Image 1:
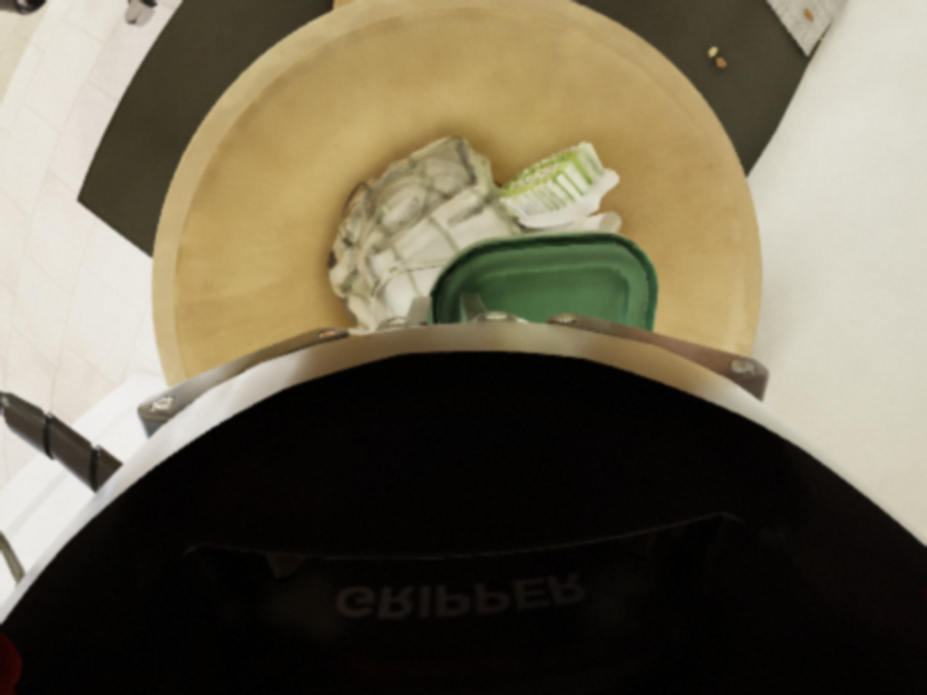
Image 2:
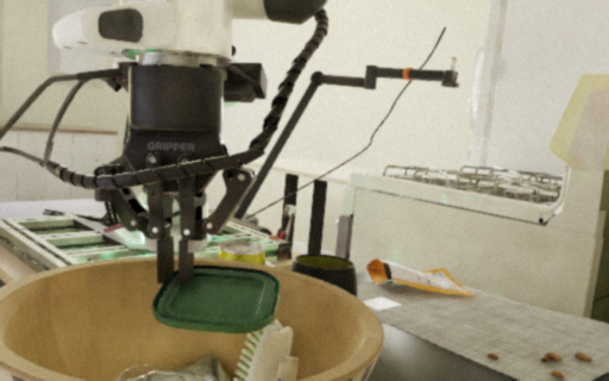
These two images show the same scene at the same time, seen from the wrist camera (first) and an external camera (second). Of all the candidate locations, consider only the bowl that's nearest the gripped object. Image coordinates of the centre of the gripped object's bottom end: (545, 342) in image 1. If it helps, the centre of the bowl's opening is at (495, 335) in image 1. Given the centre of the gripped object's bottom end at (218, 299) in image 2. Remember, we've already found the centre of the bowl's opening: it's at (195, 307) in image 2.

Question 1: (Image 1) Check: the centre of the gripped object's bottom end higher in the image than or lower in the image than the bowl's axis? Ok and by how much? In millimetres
0.8 mm lower
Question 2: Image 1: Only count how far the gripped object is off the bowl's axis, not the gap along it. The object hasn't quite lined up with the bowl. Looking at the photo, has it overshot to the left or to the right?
It has overshot to the right.
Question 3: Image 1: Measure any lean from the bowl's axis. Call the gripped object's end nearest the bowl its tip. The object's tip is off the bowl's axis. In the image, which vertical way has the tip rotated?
Up
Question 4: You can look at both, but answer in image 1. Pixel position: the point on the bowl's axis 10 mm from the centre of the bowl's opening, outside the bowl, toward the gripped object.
(500, 343)
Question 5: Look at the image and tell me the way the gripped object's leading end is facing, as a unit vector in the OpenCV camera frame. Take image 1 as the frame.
[-0.12, -0.51, 0.85]
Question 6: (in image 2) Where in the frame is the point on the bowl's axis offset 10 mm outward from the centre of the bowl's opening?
(196, 295)
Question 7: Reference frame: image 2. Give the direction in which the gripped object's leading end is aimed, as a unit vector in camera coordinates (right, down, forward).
[-0.06, 0.95, 0.31]
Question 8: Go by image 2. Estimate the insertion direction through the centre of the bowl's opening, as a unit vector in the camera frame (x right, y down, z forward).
[-0.09, 0.99, 0.13]
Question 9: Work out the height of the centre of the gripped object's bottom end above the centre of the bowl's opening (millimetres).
9.2
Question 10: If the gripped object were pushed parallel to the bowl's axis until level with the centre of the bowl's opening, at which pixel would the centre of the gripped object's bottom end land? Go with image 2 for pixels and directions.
(218, 310)
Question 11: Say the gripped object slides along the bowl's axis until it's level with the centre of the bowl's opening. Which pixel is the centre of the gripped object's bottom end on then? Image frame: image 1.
(539, 335)
